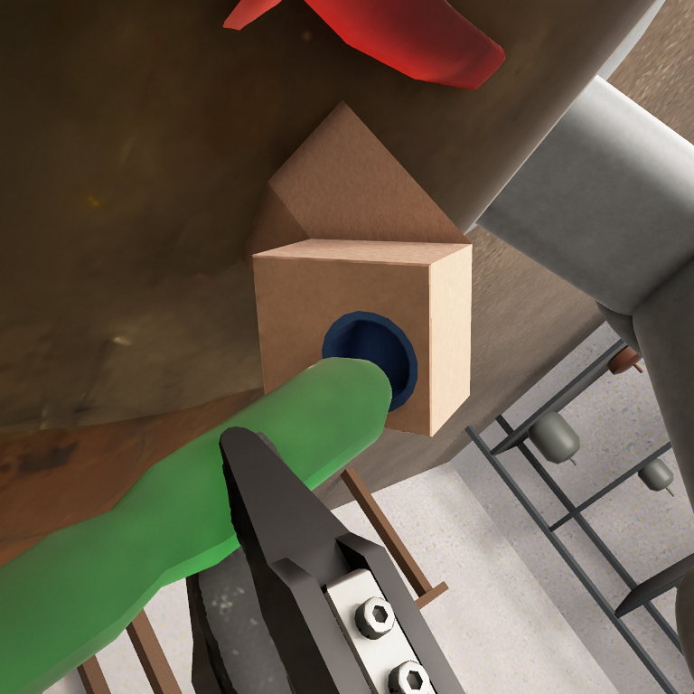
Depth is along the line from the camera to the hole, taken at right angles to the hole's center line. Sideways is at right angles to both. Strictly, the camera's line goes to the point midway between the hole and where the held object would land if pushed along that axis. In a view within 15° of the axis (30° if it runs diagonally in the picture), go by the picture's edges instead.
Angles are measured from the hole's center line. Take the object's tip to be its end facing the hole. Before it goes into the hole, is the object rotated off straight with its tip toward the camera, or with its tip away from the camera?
It's rotated with its tip toward the camera.
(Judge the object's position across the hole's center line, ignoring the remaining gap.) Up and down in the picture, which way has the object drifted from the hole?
Down
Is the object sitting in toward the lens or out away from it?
in
